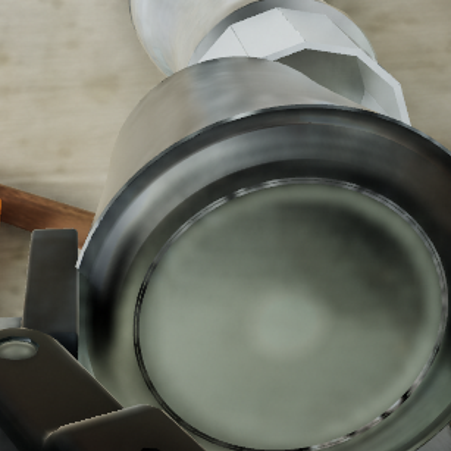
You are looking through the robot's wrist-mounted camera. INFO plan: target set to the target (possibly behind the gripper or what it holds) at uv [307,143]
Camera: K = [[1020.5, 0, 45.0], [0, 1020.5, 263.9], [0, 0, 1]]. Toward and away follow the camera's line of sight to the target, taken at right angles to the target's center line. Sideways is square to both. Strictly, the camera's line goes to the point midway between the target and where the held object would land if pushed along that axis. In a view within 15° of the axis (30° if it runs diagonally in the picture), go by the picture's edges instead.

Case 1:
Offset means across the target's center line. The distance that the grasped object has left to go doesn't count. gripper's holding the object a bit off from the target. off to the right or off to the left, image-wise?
to the left
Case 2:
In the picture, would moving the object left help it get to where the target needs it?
No
